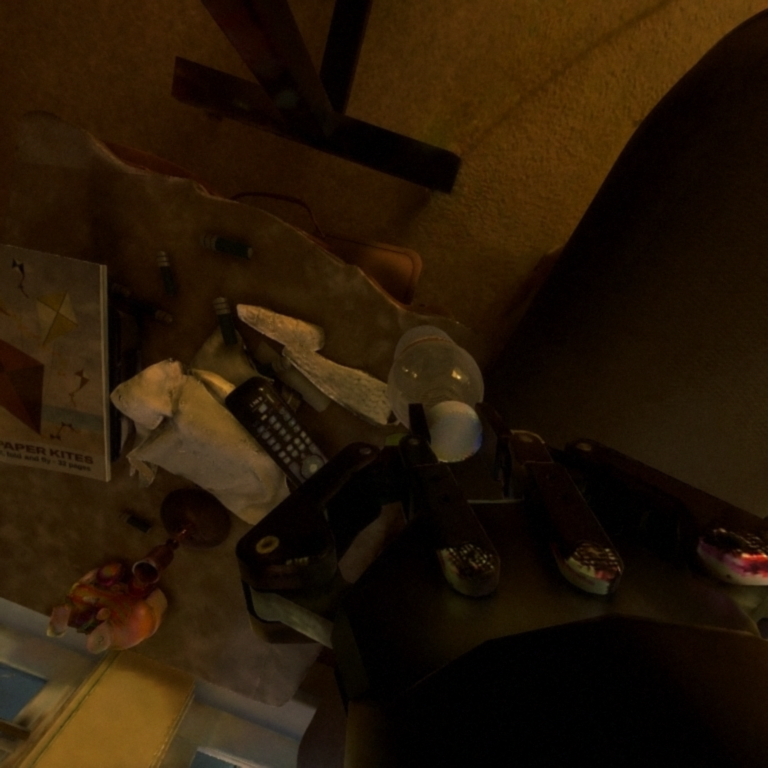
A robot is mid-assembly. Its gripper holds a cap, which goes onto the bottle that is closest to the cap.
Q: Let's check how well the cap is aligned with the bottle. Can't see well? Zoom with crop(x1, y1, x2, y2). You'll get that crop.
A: crop(390, 360, 490, 460)
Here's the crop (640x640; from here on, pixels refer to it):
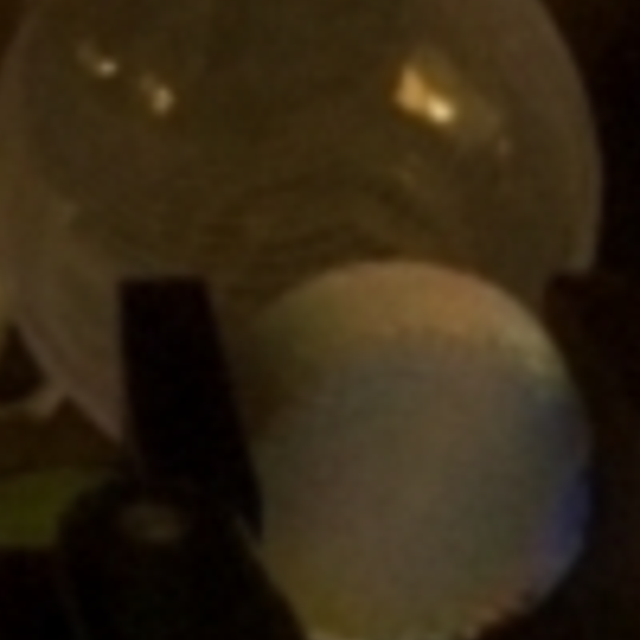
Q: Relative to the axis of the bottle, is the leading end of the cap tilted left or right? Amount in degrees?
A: left, 1°
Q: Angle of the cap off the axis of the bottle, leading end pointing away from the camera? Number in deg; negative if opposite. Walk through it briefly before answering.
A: Leading end at (382, 428)
10 mm back along its center line: (406, 498)
If it were straight, that would be at (398, 480)
The difference has a component of 19.5 px away from the camera
At about 12.65 px/mm, that's 19.5 / 12.65 = 1.5 mm
Its rear end leans asin(1.5 / 10) = 9° that way, so its leading end points toward the camera
So: -9
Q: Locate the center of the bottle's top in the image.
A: (329, 339)
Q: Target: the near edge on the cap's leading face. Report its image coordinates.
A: (334, 268)
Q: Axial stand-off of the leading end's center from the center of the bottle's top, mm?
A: 20.0 mm
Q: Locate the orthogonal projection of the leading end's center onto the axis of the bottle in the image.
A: (355, 428)
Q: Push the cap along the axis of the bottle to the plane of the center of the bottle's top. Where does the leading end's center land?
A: (353, 339)
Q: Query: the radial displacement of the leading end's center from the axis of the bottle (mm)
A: 2.1 mm
